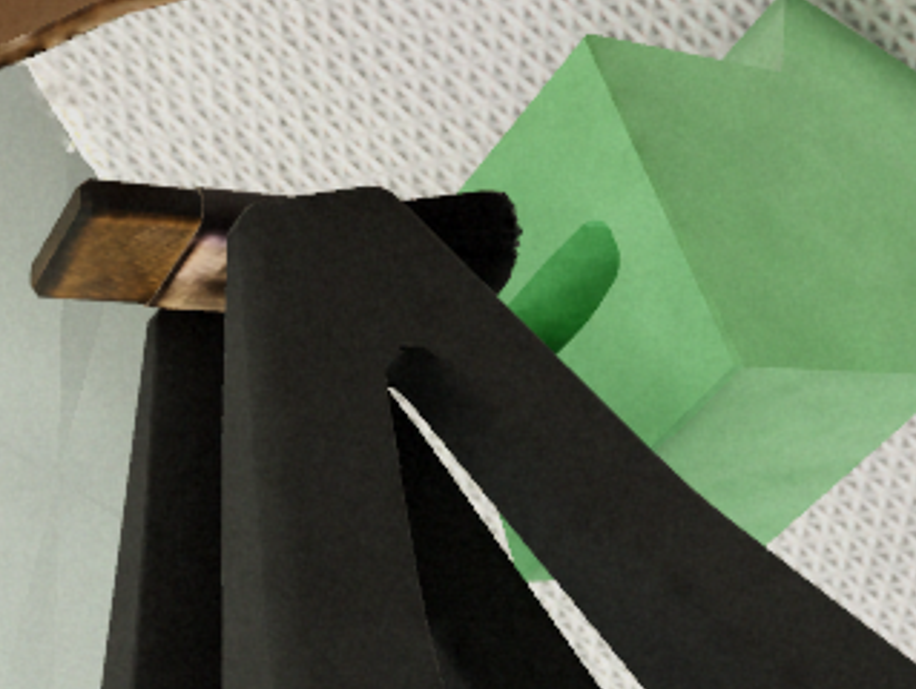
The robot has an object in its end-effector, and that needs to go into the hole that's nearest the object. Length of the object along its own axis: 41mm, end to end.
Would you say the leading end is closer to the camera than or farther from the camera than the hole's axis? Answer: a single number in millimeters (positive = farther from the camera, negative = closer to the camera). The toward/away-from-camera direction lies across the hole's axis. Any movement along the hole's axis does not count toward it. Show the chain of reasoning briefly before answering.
Leading end at x=497, y=274, hole at x=551, y=307
Gap along the axis ≈ 14.9 mm
Pushed straight in, it lands at x=621, y=284
Its miss has a component of 69.2 px closer to the camera
Scale that way ≈ 6.64 px/mm
Offset = 69.2 / 6.64 = 10.4 mm
=> -10.4

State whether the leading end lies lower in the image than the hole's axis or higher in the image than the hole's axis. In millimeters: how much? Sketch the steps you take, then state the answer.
Leading end at x=497, y=274, hole at x=551, y=307
Gap along the axis ≈ 14.9 mm
Pushed straight in, it lands at x=621, y=284
Its miss has a component of 28.6 px up in the image
Scale that way ≈ 10.96 px/mm
Offset = 28.6 / 10.96 = 2.6 mm
=> 2.6 mm higher

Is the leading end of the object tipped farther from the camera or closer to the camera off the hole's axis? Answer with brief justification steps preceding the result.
If it were straight, the object would be seen about 53° from end-on
It's seen about 56° from end-on
Its rear end leans 56 - 53 = 3° farther from the camera, so its leading end points closer to the camera
=> Closer
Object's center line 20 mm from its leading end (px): x=298, y=258
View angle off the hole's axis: 51°
